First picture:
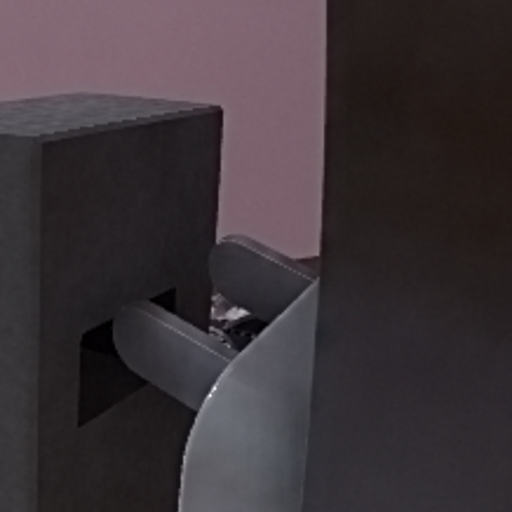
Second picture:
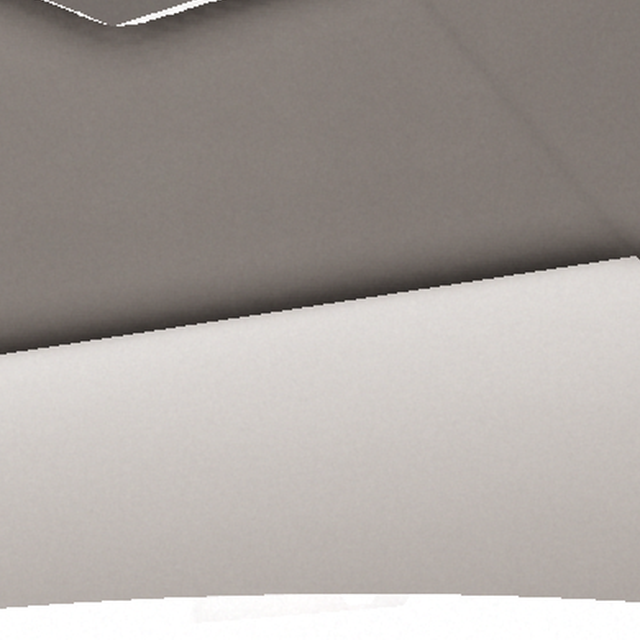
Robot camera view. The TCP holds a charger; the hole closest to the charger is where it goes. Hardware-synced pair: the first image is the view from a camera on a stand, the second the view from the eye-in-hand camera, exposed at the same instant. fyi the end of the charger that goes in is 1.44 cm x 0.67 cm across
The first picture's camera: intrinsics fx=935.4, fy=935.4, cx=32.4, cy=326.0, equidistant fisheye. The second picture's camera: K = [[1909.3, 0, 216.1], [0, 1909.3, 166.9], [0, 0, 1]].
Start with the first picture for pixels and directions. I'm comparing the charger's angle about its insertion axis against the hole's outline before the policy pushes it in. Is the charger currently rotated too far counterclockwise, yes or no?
Yes.
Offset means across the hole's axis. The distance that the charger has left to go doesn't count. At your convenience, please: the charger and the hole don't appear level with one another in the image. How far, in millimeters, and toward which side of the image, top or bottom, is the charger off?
Toward the top, 5.8 mm
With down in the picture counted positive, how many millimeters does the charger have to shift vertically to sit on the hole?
5.8 mm
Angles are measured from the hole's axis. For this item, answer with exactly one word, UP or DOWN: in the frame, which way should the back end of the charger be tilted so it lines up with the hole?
UP
